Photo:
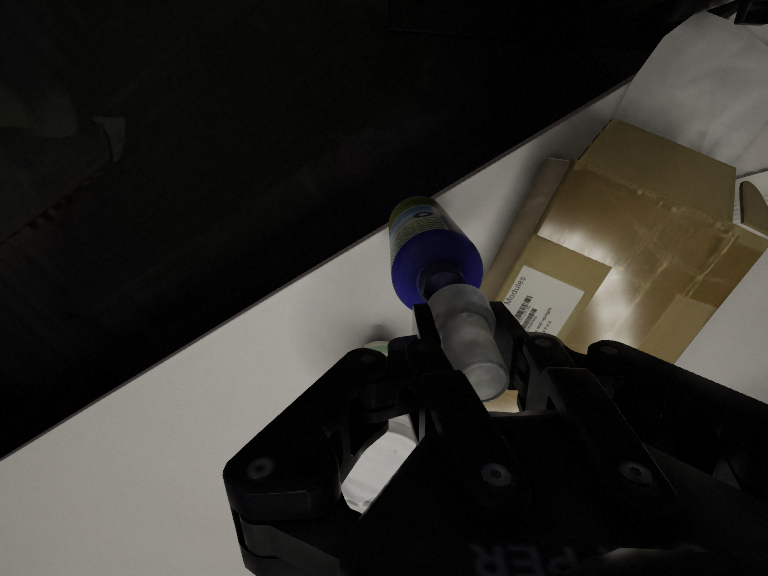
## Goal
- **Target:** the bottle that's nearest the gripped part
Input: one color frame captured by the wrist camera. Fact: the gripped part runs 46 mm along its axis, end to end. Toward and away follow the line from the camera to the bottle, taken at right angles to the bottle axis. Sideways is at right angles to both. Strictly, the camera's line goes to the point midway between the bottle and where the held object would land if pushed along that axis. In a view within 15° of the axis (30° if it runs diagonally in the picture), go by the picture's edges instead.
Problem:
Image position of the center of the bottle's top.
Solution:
(443, 290)
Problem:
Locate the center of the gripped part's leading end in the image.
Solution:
(456, 311)
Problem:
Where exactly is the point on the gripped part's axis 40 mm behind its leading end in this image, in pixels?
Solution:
(478, 372)
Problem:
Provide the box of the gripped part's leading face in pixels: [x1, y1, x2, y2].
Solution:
[424, 283, 488, 338]
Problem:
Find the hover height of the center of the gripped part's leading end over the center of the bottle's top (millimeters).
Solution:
21.0 mm
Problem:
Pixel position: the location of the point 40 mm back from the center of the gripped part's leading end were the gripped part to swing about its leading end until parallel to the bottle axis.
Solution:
(478, 361)
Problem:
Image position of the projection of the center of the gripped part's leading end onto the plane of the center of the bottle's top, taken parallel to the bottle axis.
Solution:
(448, 293)
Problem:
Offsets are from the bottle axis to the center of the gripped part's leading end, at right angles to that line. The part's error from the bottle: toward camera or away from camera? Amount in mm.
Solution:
Away from camera, 2.6 mm.
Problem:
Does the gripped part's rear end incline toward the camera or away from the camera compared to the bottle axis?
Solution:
away
